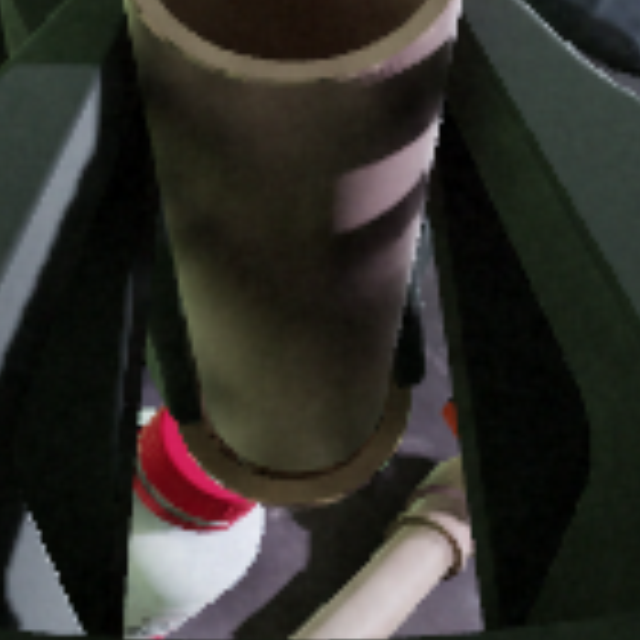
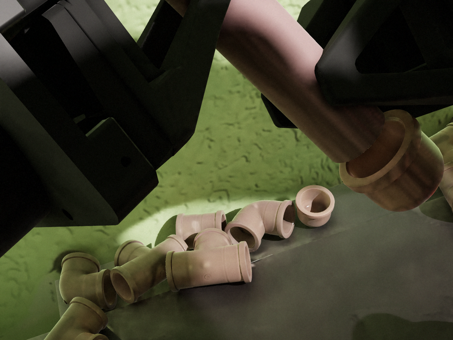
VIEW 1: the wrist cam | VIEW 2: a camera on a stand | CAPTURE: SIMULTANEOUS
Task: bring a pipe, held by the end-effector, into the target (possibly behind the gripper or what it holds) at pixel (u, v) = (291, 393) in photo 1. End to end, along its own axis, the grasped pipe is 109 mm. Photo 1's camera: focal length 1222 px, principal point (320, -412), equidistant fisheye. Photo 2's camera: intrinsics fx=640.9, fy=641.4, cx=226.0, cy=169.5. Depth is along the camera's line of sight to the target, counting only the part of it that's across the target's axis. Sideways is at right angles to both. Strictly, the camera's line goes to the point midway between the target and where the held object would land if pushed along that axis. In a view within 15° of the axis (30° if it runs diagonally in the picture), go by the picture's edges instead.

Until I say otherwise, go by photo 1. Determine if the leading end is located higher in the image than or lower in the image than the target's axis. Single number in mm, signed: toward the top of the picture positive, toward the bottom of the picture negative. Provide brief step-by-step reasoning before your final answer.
Leading end at (294, 390), target at (291, 393)
Gap along the axis ≈ 9.9 mm
Pushed straight in, it lands at (295, 405)
Its miss has a component of 11.2 px toward the bottom of the picture
Scale that way ≈ 5.97 px/mm
Offset = 11.2 / 5.97 = 1.9 mm
So: -1.9
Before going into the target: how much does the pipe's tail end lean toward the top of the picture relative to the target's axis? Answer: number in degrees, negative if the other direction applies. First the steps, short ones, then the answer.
Leading end at (294, 390)
50 mm back along its center line: (293, 259)
If it were straight, that would be at (290, 287)
The difference has a component of 27.9 px toward the top of the picture
At about 8.13 px/mm, that's 27.9 / 8.13 = 3.4 mm
Its tail end leans asin(3.4 / 50) = 4° that way, so its leading end points toward the bottom of the picture
So: 4
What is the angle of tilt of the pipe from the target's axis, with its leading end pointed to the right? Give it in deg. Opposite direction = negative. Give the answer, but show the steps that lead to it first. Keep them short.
Leading end at (294, 390)
50 mm back along its center line: (293, 259)
If it were straight, that would be at (290, 287)
The difference has a component of 3.5 px to the right
At about 9.08 px/mm, that's 3.5 / 9.08 = 0.4 mm
Its tail end leans asin(0.4 / 50) = 0° that way
So: 0
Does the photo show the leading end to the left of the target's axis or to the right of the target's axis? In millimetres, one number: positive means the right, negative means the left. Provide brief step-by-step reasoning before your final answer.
Leading end at (294, 390), target at (291, 393)
Gap along the axis ≈ 9.9 mm
Pushed straight in, it lands at (295, 405)
Its miss has a component of 3.7 px to the right
Scale that way ≈ 6.61 px/mm
Offset = 3.7 / 6.61 = 0.6 mm
So: 0.6
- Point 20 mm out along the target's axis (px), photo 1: (290, 361)
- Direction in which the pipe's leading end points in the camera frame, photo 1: [-0.01, 0.82, 0.57]
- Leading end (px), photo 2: (356, 136)
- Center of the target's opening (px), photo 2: (374, 147)
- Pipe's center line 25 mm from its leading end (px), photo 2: (313, 92)
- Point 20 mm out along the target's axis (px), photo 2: (339, 116)
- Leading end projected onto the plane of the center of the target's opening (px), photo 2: (373, 151)
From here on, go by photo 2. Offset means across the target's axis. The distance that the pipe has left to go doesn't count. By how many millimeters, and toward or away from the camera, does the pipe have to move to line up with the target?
1.5 mm away from the camera.
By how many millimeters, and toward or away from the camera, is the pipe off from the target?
1.5 mm toward the camera.
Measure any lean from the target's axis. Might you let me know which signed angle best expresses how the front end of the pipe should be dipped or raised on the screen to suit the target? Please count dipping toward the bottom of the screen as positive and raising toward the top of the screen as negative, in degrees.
-4°
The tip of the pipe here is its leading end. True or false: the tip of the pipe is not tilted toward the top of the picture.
True
